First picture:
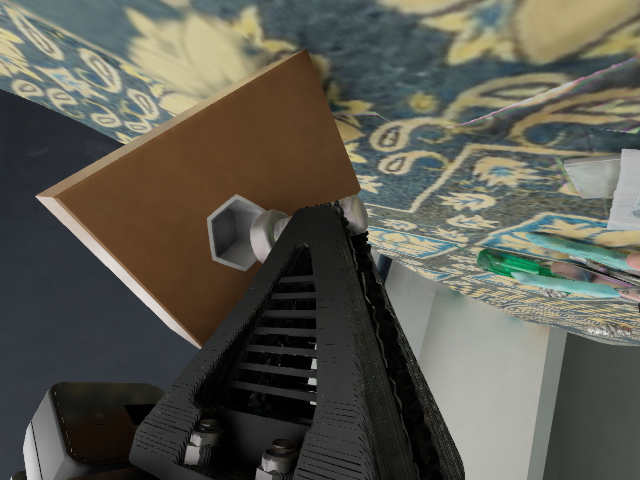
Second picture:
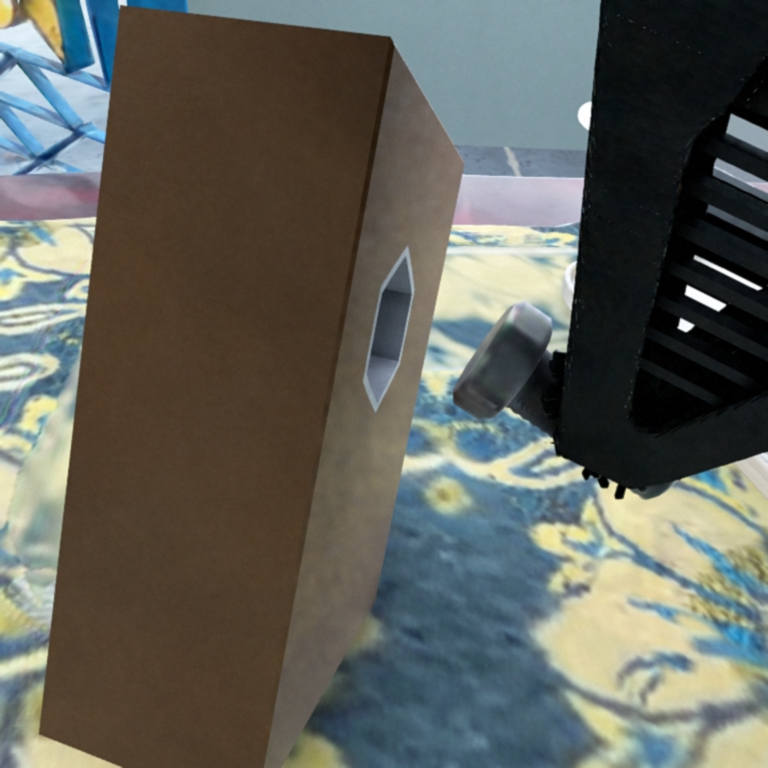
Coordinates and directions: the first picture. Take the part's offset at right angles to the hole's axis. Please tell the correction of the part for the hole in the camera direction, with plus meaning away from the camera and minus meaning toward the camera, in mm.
-1 mm

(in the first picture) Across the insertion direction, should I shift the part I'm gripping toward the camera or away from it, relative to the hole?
I should shift it toward the camera.

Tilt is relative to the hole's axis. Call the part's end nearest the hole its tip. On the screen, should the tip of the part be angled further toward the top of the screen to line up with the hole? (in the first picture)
Yes

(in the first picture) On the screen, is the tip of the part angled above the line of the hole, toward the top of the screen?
No

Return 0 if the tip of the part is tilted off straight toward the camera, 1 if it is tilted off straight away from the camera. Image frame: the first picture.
0

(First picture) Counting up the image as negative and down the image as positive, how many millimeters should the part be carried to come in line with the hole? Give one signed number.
-1 mm

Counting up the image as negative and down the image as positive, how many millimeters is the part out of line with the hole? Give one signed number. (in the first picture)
+1 mm
